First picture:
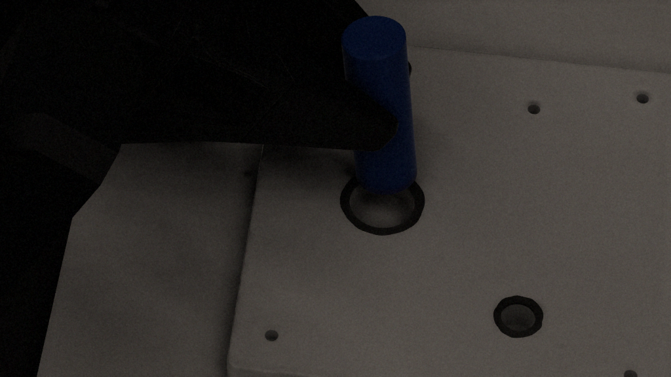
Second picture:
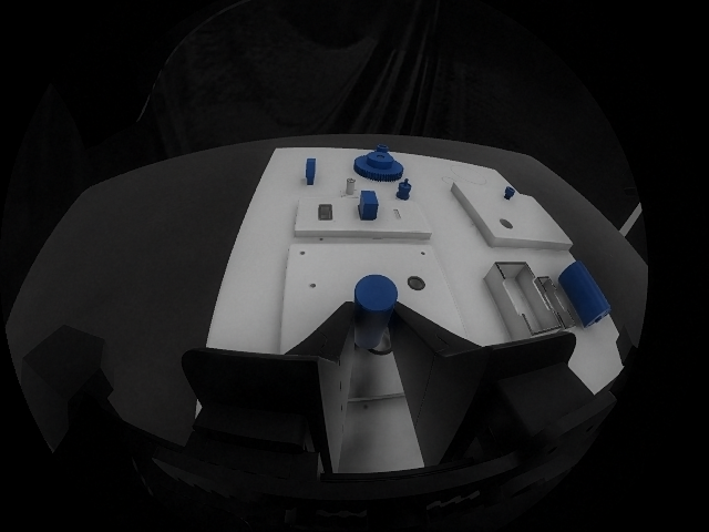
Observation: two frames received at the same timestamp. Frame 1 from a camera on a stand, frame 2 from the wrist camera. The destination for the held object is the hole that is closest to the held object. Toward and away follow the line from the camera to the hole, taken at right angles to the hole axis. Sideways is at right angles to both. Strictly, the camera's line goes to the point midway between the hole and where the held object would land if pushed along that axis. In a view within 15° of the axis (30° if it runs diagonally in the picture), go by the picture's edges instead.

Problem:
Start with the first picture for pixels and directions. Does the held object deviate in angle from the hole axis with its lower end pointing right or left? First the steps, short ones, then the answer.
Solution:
Lower end at (386, 173)
30 mm back along its center line: (378, 92)
If it were straight, that would be at (393, 101)
The difference has a component of 14.9 px left
At about 3.95 px/mm, that's 14.9 / 3.95 = 3.8 mm
Its top leans asin(3.8 / 30) = 7° that way, so its lower end points right
Answer: right
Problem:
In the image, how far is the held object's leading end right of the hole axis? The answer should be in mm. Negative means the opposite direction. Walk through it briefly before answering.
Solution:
Lower end at (386, 173), hole at (382, 201)
Gap along the axis ≈ 2.5 mm
Pushed straight in, it lands at (386, 179)
Its miss has a component of 2.2 px right
Scale that way ≈ 3.81 px/mm
Offset = 2.2 / 3.81 = 0.6 mm
Answer: 0.6
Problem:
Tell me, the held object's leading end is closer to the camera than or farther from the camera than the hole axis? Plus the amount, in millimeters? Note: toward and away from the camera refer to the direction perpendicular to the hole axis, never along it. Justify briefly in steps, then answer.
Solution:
The first picture: lower end at (386, 173), hole at (382, 201)
The second picture: lower end at (367, 335), hole at (379, 337)
Let g be the gap along the axis, d the offset away from the first picture's camera, and s the offset to the right in the first picture
s ≈ 0.6 mm
In the first picture it looks 7.4 mm out along the axis: 0.61 g + 0.8 d = 7.4
In the second picture it looks -1.7 mm out along the axis: 0.48 g - 0.45 d + 0.76 s = -1.7
Solving: g = 2.4 mm, d = 7.4 mm
Answer: 7.4 mm farther
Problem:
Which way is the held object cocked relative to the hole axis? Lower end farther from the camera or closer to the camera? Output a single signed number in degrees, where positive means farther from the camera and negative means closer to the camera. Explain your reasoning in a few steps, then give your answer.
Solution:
If it were straight, the held object would be seen about 38° from end-on
It's seen about 44° from end-on
Its top leans 44 - 38 = 6° farther from the camera, so its lower end points closer to the camera
Answer: -6
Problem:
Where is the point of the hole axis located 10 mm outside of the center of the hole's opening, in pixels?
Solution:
(384, 178)
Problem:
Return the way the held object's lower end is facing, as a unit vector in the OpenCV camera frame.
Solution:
[0.08, 0.69, 0.72]
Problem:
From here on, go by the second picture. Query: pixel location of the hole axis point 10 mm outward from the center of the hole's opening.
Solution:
(383, 328)
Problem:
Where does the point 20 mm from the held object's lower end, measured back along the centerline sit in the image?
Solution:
(370, 321)
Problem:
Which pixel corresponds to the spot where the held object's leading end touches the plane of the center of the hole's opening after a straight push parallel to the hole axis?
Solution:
(366, 337)
